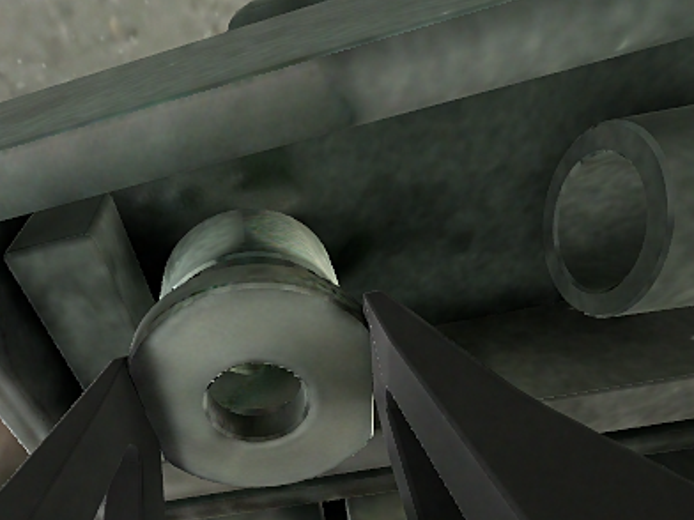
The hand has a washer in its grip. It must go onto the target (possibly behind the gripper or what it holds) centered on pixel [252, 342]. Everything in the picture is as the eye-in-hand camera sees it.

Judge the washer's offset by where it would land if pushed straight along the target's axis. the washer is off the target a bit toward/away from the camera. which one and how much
toward, 2.0 mm
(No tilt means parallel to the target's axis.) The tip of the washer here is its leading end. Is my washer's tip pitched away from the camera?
Yes.
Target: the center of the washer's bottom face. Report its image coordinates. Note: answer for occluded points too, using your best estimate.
[254, 379]
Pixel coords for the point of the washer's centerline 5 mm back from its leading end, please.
[255, 397]
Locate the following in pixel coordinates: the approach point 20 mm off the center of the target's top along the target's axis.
[257, 411]
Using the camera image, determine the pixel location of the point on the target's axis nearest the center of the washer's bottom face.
[255, 387]
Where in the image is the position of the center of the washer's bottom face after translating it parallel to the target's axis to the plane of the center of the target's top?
[250, 335]
